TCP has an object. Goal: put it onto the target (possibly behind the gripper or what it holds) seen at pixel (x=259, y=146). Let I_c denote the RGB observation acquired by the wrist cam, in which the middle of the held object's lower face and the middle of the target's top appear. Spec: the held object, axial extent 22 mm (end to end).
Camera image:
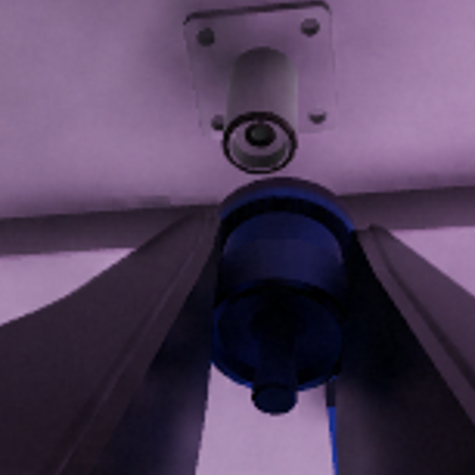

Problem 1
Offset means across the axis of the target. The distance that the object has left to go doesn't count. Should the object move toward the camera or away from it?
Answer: away

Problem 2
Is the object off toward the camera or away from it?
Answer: toward

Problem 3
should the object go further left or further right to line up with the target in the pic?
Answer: further left

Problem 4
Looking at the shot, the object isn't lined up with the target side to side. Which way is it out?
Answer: Right

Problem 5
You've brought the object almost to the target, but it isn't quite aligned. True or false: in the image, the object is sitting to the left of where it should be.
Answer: False
